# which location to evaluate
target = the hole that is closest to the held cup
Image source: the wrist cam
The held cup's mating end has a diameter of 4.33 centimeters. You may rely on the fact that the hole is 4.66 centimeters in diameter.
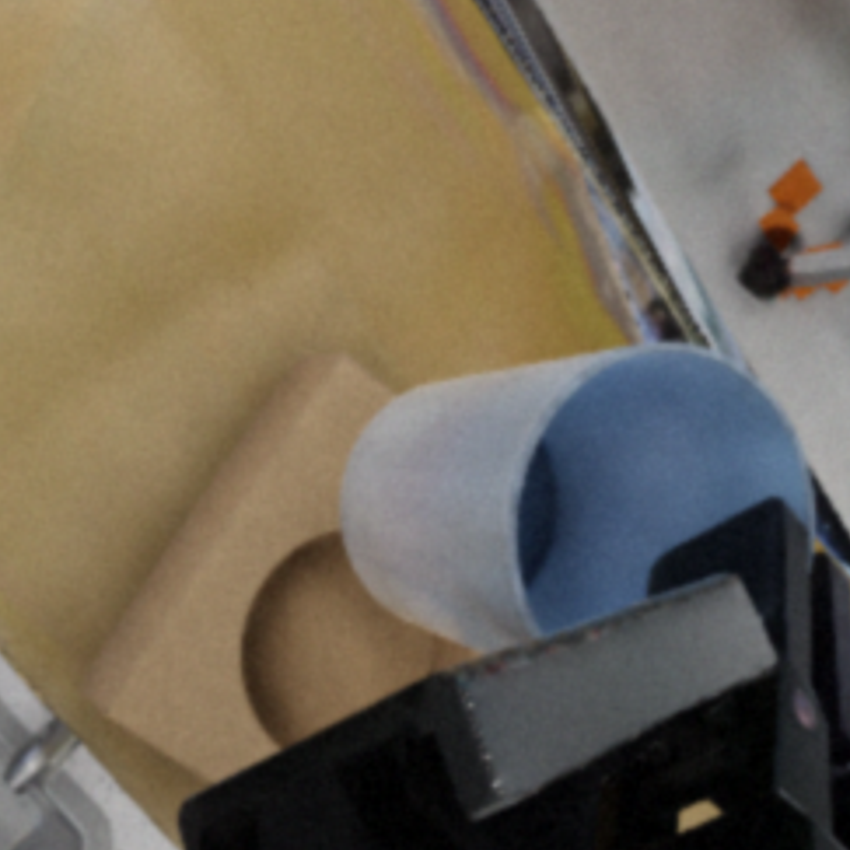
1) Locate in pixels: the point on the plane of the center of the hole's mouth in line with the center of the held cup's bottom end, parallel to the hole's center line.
(386, 497)
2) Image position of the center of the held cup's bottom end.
(451, 505)
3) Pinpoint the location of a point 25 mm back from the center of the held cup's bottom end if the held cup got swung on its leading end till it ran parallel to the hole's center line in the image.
(521, 514)
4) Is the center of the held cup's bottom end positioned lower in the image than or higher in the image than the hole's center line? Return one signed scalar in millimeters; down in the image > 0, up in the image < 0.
-29.3
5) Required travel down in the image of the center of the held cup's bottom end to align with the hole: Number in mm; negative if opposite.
29.3
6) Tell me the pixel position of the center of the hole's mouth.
(358, 653)
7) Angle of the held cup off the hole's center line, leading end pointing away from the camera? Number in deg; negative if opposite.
-1
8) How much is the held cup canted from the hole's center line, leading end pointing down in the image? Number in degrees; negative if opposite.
0
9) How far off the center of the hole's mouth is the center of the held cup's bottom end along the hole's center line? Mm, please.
28.6 mm
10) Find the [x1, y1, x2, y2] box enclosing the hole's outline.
[241, 528, 469, 775]
